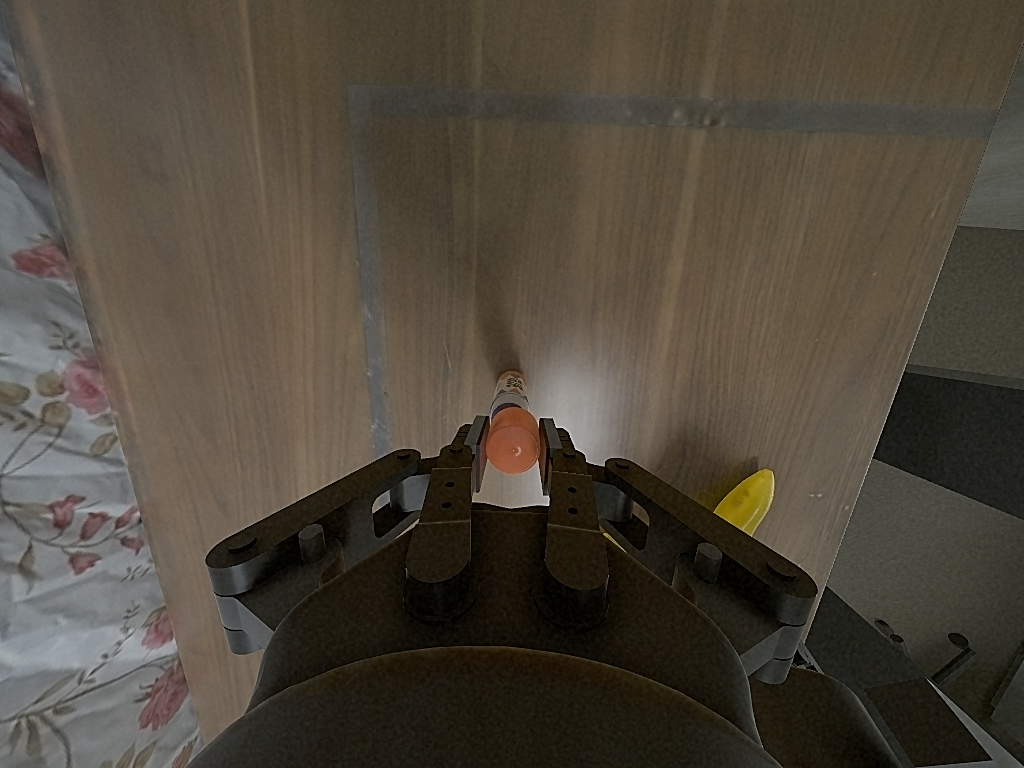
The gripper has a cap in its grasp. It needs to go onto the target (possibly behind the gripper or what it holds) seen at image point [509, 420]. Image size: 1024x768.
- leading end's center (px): (514, 430)
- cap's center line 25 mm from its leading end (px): (512, 450)
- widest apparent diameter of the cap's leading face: 49 px
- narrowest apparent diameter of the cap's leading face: 45 px
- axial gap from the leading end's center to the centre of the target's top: 20.7 mm
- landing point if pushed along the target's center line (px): (514, 417)
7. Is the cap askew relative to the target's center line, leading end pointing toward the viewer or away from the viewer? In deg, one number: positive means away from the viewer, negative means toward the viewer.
0
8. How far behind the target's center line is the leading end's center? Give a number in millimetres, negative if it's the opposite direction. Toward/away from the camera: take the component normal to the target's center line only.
-1.9
